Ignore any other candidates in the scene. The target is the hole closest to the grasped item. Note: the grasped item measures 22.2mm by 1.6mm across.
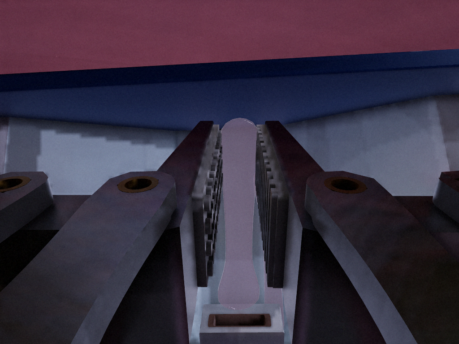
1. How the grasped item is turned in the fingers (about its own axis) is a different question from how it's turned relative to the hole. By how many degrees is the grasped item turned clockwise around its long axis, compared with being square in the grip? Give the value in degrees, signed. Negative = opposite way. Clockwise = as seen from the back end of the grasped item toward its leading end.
-4
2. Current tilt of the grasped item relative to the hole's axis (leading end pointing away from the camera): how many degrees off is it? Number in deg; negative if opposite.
+19
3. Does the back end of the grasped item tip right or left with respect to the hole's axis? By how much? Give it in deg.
1 degree right
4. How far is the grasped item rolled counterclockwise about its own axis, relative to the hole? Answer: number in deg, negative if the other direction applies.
+4
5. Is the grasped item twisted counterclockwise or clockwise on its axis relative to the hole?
counterclockwise
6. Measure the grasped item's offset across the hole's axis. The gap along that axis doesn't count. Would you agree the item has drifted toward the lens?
No
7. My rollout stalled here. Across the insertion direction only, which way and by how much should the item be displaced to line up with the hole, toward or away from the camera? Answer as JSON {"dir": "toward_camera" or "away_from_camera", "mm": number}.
{"dir": "toward_camera", "mm": 7.5}
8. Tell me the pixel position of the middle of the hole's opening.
(239,320)
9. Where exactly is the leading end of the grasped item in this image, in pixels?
(238,309)
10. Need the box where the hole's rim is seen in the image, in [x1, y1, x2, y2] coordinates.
[213, 314, 265, 325]
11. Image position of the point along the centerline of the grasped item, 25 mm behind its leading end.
(238,284)
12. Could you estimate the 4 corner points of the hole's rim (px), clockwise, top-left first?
(214,315), (264,314), (265,325), (213,325)
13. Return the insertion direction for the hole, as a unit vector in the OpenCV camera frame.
[0.04, 0.94, 0.34]
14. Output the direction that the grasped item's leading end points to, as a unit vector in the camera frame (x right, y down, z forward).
[0.02, 0.77, 0.63]
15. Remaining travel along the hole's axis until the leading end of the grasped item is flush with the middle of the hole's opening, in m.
0.0006 m
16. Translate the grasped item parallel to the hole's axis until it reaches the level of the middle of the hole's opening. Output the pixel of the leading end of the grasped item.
(238,309)
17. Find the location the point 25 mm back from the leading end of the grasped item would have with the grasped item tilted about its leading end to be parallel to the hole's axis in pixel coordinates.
(237,272)
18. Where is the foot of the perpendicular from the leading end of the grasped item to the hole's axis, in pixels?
(239,319)
